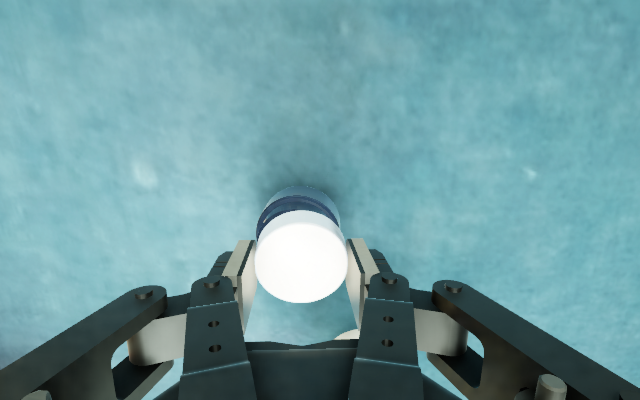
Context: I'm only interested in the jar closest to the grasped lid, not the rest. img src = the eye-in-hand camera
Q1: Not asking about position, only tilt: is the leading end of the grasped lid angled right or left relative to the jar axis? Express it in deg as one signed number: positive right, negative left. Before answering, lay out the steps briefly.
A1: Leading end at [301, 250]
10 mm back along its center line: [301, 262]
If it were straight, that would be at [299, 260]
The difference has a component of 2.6 px right
At about 2.35 px/mm, that's 2.6 / 2.35 = 1.1 mm
Its back end leans asin(1.1 / 10) = 6° that way, so its leading end points left
Final answer: -6
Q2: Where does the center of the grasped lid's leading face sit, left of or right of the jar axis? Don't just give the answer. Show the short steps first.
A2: Leading end at [301, 250], jar at [295, 246]
Gap along the axis ≈ 3.5 mm
Pushed straight on, it lands at [302, 247]
Its miss has a component of 7.0 px right
Scale that way ≈ 2.17 px/mm
Offset = 7.0 / 2.17 = 3.2 mm
Final answer: right
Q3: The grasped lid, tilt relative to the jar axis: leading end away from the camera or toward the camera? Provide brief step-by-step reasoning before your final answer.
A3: Leading end at [301, 250]
10 mm back along its center line: [301, 262]
If it were straight, that would be at [299, 260]
The difference has a component of 1.4 px away from the camera
At about 2.1 px/mm, that's 1.4 / 2.1 = 0.7 mm
Its back end leans asin(0.7 / 10) = 4° that way, so its leading end points toward the camera
Final answer: toward
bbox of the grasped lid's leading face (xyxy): [256, 210, 345, 287]
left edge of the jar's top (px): [256, 237]
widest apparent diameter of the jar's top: 78 px
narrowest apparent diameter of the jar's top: 70 px
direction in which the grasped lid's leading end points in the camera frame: [-0.05, -0.39, 0.92]
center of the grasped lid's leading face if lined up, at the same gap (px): [294, 249]
